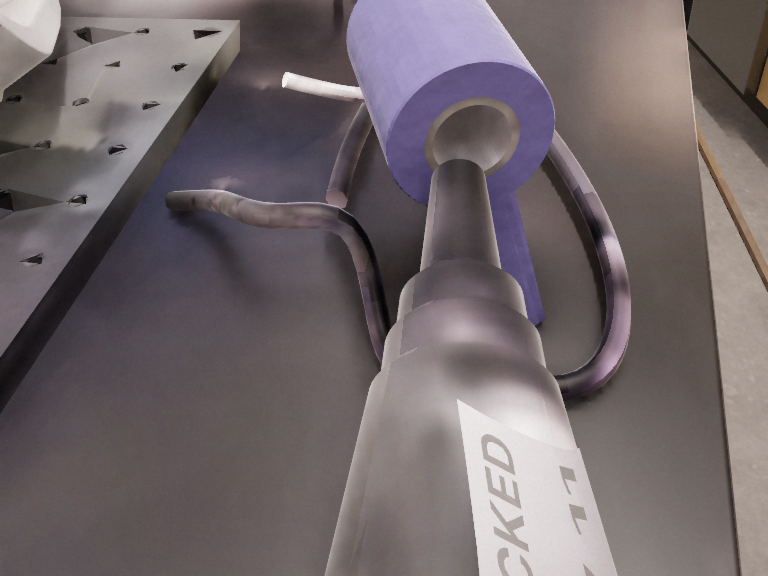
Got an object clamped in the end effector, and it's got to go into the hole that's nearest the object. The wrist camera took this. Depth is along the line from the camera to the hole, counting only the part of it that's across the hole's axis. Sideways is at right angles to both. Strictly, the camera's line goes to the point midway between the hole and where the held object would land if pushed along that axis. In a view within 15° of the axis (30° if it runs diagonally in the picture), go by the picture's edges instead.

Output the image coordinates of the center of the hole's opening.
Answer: (472, 141)

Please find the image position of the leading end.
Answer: (458, 179)

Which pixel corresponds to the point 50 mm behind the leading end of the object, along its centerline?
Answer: (463, 412)

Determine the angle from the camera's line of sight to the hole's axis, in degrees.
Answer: 37 deg

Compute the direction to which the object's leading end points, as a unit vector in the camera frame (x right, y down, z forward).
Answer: [0.04, -0.77, 0.64]

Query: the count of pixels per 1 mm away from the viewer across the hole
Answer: 4.2

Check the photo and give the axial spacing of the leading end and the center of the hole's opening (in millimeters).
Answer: 8.7 mm

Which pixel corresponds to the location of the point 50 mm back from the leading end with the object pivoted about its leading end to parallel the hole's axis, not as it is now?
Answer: (552, 382)

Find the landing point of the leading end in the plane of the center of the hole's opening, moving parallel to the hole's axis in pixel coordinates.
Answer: (446, 153)

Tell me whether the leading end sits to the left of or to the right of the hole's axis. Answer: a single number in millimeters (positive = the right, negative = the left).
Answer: -5.5

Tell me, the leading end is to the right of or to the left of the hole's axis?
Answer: Left

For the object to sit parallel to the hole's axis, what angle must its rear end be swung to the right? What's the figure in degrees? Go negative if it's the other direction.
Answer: 15

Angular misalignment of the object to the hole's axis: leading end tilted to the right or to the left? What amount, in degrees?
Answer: Right, 15 deg
